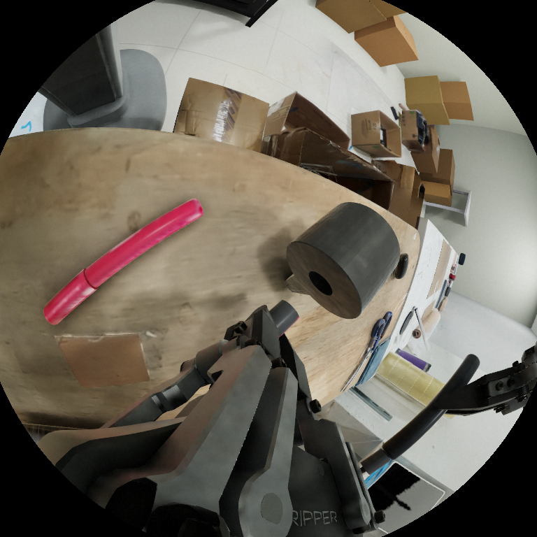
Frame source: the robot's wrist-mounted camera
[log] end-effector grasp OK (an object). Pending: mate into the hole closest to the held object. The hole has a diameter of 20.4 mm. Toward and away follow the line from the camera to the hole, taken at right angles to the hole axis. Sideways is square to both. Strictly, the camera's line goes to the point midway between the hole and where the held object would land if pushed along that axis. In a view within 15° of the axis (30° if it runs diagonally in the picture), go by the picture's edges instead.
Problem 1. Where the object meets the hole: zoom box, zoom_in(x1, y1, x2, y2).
zoom_in(260, 250, 360, 350)
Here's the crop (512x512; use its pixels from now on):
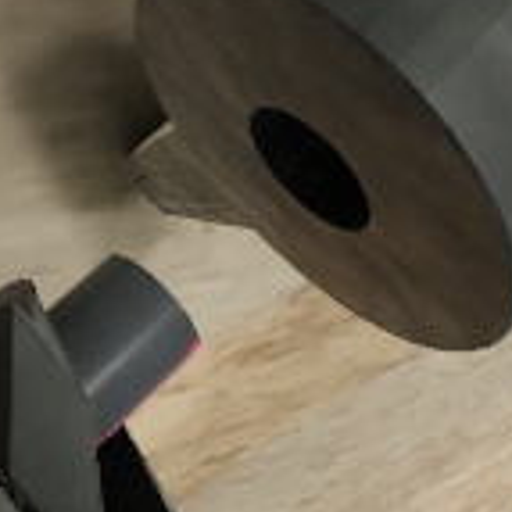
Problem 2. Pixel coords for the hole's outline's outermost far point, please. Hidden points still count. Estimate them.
(286, 191)
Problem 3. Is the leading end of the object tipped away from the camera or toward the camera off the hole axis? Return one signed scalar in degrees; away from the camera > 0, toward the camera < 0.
+6
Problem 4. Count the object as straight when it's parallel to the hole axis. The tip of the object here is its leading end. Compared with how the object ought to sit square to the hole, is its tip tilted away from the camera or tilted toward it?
Away from the camera
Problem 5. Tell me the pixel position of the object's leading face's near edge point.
(167, 289)
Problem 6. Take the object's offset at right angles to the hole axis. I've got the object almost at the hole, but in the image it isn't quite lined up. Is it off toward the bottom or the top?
top
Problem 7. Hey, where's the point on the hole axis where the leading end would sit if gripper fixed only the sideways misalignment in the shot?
(154, 315)
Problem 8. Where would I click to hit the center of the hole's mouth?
(308, 170)
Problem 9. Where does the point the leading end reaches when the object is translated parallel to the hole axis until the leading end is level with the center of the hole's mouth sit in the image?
(309, 155)
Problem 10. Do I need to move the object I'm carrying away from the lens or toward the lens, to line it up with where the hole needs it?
I need to move it away from the lens.
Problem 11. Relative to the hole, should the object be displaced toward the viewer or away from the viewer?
Away from the viewer
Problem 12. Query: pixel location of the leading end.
(152, 304)
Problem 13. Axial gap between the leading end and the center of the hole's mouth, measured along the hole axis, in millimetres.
27 mm
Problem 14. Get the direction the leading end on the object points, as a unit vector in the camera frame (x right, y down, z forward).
[0.73, -0.59, 0.36]
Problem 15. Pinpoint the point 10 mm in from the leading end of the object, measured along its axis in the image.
(90, 361)
